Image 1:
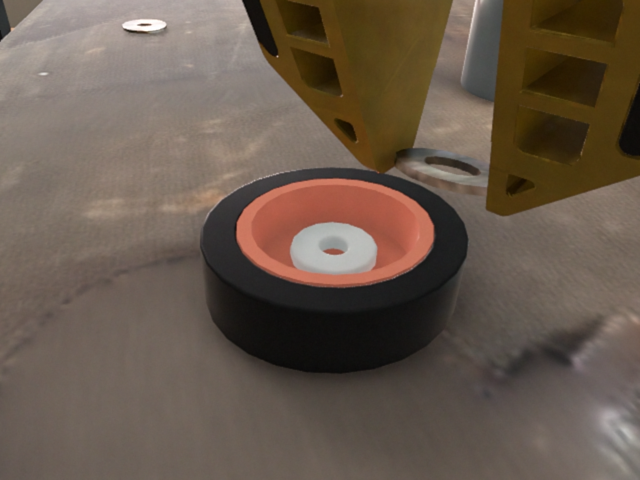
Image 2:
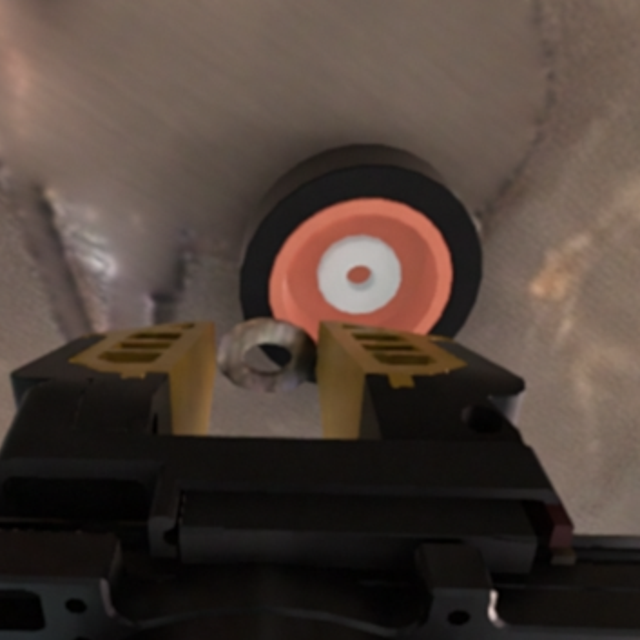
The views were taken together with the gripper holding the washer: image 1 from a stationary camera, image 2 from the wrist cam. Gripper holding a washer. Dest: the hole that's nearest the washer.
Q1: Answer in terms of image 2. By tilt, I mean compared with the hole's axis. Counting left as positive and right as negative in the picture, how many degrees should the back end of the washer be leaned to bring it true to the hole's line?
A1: -2°

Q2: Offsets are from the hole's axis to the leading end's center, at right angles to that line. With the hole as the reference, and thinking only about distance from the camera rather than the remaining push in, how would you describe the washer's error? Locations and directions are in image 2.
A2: Further from the camera than the target

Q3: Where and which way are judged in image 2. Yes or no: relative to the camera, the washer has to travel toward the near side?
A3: Yes

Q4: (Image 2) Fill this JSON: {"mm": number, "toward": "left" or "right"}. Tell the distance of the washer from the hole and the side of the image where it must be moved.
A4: {"mm": 26.6, "toward": "right"}

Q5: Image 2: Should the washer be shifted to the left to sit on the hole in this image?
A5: No

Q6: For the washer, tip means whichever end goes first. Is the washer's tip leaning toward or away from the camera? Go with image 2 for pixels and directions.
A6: It's leaning toward the camera.

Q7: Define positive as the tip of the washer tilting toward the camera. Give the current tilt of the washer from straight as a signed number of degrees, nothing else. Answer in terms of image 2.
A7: 12

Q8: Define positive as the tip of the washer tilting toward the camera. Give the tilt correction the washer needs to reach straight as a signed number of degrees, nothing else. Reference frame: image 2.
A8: -12
